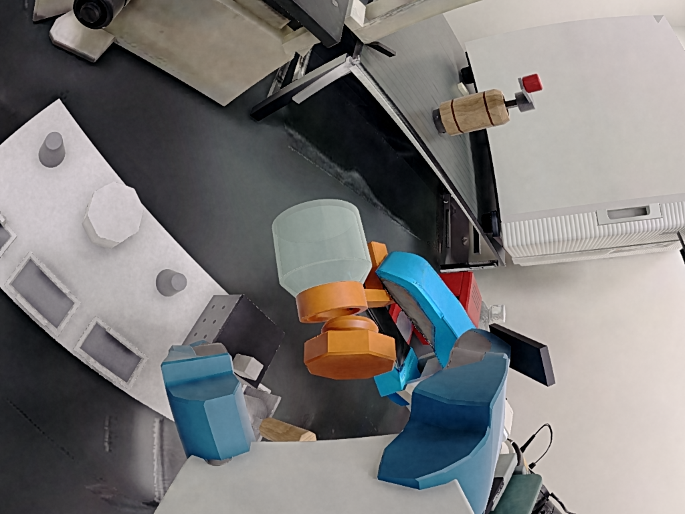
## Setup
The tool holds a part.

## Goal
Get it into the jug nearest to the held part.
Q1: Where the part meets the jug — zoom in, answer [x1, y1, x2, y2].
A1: [300, 280, 430, 410]
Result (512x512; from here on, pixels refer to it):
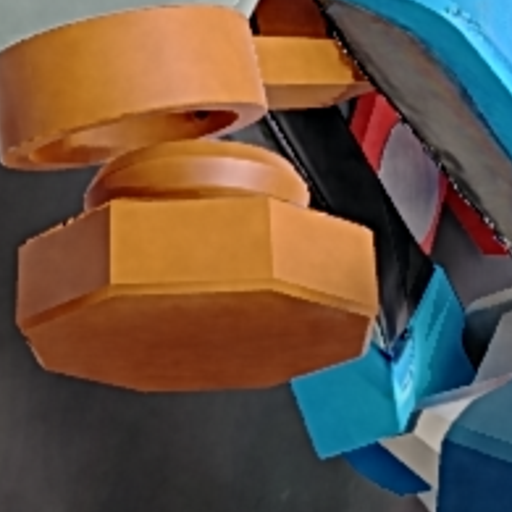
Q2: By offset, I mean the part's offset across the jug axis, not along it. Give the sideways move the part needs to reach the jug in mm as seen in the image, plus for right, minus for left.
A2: -7.1 mm
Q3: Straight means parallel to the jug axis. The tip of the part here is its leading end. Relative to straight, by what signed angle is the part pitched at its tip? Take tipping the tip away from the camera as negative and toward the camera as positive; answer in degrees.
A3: -18.1°
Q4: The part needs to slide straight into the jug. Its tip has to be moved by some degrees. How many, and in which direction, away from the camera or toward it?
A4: 18.1 degrees, toward the camera.
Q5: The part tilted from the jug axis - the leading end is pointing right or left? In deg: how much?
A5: 9.7° right
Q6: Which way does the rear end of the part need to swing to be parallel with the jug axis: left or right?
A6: Right
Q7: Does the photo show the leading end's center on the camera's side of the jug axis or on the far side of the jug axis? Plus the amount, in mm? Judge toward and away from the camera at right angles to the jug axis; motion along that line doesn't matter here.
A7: Hard to tell from this view: probably between 19.0 mm to the camera's side and 8.0 mm to the camera's side. I'd look again from closer, or from another side.
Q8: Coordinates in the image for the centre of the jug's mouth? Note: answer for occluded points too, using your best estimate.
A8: [134, 138]
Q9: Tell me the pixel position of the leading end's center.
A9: [195, 184]
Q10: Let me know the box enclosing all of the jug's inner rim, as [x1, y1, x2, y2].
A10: [28, 109, 239, 163]
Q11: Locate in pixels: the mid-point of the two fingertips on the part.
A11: [195, 315]
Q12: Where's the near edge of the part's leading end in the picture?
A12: [194, 137]
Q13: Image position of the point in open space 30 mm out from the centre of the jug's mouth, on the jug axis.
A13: [175, 339]
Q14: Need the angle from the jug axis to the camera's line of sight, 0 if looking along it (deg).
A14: 80.7
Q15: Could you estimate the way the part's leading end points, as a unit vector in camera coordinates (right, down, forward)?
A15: [-0.01, -0.80, 0.60]
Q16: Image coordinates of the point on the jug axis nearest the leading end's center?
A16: [148, 205]
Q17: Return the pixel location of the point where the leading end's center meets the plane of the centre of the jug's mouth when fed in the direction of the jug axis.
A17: [180, 113]
